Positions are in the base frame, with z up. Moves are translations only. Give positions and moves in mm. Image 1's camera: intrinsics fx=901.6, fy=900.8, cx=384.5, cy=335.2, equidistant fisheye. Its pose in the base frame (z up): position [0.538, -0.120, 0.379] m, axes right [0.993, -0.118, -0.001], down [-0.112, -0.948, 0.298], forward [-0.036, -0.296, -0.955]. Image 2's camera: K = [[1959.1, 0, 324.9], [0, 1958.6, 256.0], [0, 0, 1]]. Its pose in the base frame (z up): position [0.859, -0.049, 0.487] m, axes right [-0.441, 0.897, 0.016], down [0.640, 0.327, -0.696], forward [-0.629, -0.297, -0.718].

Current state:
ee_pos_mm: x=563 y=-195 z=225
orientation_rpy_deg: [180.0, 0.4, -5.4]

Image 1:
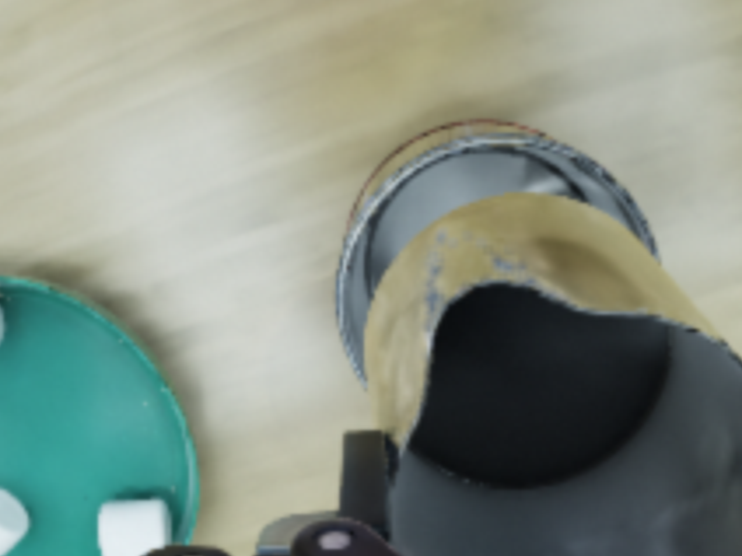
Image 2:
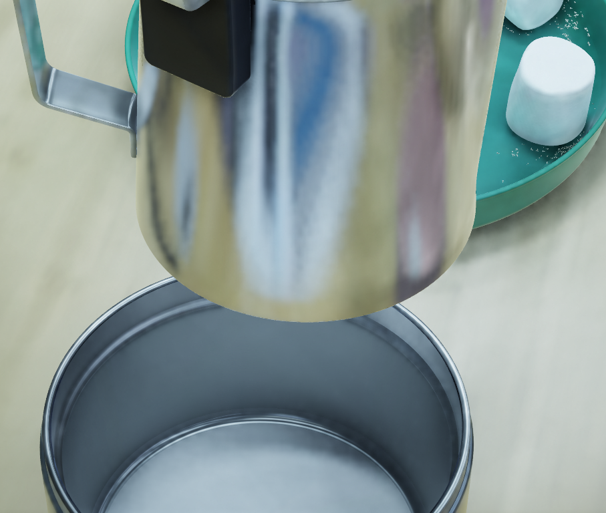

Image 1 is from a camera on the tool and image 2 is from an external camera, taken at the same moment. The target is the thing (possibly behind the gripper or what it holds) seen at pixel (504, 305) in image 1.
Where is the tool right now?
x=563 y=-195 z=225
